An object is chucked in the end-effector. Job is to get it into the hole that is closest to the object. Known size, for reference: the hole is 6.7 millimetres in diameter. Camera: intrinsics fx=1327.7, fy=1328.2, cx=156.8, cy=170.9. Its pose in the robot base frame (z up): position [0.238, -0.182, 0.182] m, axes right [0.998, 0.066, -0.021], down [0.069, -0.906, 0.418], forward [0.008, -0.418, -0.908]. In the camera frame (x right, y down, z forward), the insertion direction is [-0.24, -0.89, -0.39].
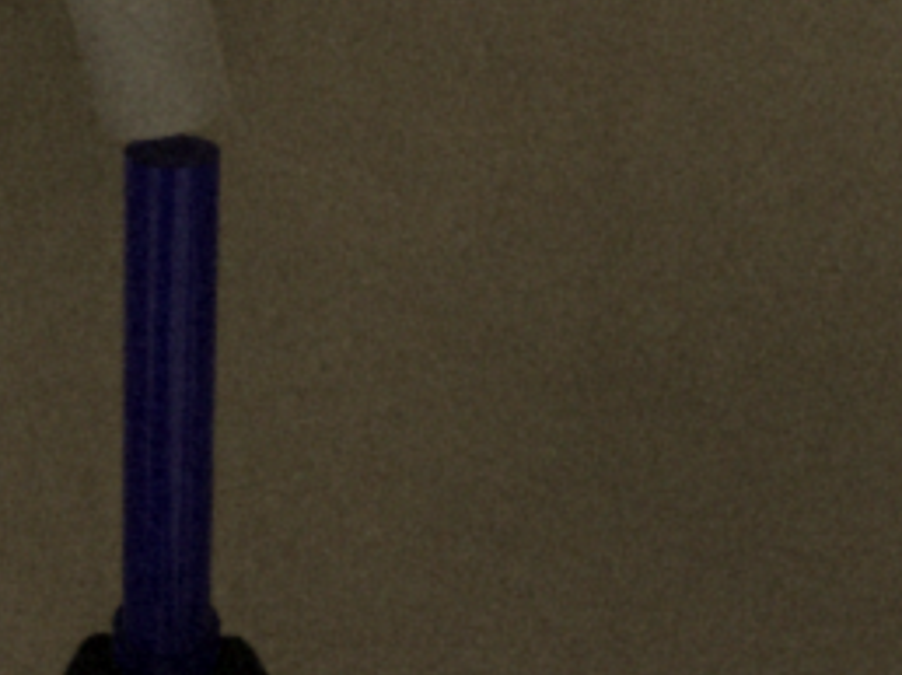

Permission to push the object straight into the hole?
No. Swing the object's back end 14.1 degrees to the right, pivoting on its leading end. Move the object 1.5 mm away from the viewer. Then guide it straight in.
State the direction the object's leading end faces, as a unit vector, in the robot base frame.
[-0.06, 1.00, -0.05]
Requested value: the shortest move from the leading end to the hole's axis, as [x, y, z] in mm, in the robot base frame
[0.1, 0.0, -1.6]
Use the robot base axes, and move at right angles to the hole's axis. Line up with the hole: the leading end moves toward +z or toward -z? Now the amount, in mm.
-z, 1.6 mm
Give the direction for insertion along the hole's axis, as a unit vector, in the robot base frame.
[-0.30, 0.95, -0.01]
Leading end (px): (172, 150)
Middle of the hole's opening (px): (166, 111)
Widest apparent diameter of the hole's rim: 109 px
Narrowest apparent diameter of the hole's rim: 39 px
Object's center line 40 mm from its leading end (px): (166, 661)
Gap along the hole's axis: 2.0 mm
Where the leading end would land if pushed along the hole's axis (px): (164, 121)
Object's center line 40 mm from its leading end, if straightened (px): (297, 637)
